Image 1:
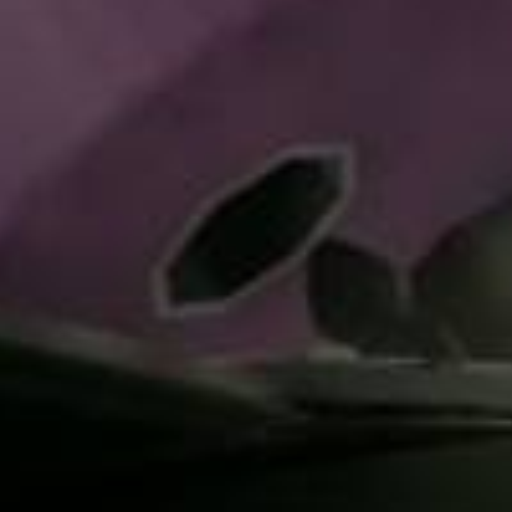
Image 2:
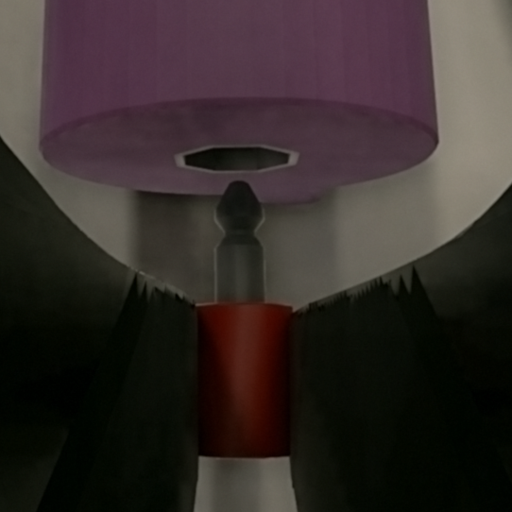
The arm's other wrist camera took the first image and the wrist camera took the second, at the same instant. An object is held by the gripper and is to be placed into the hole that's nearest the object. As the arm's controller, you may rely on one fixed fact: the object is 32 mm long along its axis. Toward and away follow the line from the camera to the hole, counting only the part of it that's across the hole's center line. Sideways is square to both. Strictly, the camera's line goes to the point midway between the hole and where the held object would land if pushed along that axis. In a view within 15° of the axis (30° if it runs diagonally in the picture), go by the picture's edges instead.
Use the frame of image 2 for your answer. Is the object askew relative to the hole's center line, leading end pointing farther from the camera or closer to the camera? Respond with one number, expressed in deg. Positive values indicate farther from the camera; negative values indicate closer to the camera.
1
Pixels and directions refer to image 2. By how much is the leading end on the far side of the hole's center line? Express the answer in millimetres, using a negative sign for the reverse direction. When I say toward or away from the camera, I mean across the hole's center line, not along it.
4
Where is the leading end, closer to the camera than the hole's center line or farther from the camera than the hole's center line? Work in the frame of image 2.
Farther
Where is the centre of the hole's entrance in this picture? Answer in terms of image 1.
[256, 231]
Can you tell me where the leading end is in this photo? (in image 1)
[318, 247]
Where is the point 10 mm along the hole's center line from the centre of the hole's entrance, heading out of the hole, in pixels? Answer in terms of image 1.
[357, 366]
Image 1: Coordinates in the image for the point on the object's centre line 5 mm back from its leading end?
[367, 313]
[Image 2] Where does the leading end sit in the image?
[238, 181]
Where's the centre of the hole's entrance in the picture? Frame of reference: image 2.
[236, 159]
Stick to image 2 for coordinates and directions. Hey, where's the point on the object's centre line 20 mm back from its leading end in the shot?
[241, 349]
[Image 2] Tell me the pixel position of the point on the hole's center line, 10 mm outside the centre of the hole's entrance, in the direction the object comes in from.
[238, 243]
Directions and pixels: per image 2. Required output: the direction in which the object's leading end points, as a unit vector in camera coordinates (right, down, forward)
[0.00, -0.96, 0.27]
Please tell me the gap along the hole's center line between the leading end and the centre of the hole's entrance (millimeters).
2
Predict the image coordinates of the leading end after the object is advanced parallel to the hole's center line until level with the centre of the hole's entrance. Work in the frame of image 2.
[238, 167]
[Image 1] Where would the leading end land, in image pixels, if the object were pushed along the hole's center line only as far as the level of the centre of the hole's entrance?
[301, 224]
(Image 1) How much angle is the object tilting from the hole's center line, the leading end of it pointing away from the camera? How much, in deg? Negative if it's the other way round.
1
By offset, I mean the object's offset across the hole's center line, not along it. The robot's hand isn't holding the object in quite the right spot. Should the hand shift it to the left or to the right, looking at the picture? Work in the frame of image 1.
It should shift it to the left.
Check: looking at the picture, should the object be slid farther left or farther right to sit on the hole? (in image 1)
Farther left
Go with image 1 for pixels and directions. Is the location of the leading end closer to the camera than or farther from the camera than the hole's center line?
Farther
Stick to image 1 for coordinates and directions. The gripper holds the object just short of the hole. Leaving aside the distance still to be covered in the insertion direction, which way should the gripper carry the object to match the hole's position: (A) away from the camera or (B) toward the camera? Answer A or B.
B
